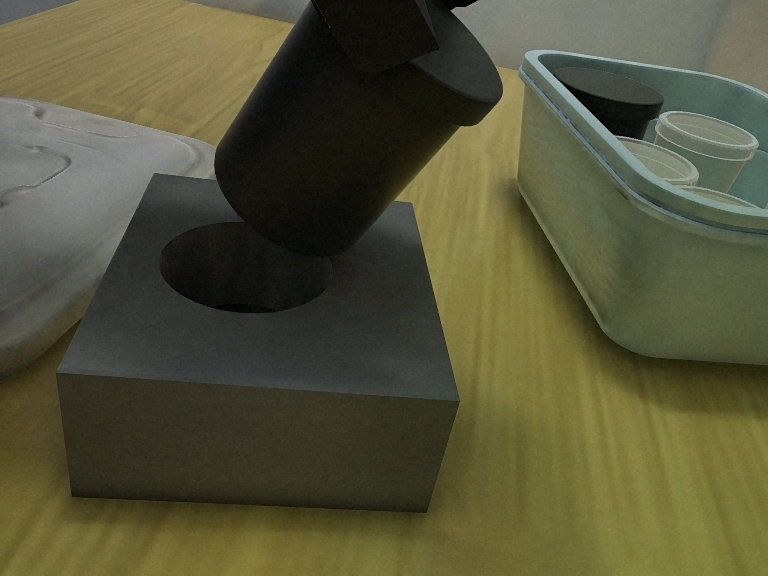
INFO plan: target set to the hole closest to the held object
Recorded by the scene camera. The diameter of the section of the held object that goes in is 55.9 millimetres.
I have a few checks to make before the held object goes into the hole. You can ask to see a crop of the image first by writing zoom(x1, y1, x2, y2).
zoom(10, 0, 450, 440)
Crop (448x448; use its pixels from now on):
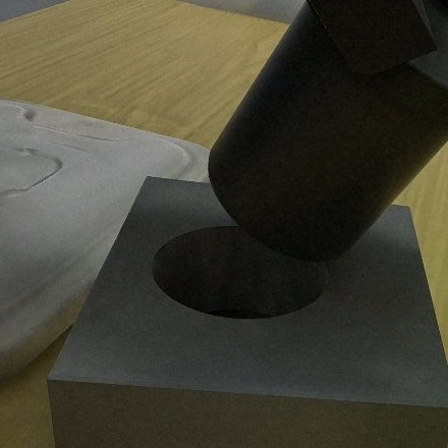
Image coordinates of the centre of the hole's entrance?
(242, 267)
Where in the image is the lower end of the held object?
(282, 199)
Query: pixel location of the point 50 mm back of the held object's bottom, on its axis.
(368, 87)
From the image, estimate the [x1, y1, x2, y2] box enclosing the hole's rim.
[152, 226, 328, 318]
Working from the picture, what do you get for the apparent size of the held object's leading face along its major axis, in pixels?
168 px
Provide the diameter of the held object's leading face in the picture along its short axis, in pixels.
92 px
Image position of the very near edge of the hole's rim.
(236, 318)
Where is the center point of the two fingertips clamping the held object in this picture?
(441, 42)
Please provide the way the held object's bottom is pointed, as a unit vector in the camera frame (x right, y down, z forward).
[-0.58, 0.59, 0.56]
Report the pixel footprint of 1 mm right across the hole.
3.1
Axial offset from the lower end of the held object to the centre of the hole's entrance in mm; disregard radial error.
19 mm
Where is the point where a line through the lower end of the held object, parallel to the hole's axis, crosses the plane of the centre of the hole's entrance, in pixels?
(277, 249)
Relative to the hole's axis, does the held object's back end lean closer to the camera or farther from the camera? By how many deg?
Closer, 12°
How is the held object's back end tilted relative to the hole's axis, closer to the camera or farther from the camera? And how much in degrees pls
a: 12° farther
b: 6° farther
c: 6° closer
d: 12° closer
d
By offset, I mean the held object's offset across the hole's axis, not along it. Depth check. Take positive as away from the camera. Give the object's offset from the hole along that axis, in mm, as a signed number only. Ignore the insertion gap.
+14
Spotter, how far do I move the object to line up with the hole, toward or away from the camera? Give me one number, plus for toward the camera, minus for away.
+14 mm
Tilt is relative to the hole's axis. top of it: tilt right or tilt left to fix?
left
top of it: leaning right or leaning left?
right
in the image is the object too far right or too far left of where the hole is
too far right
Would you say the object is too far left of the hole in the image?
No
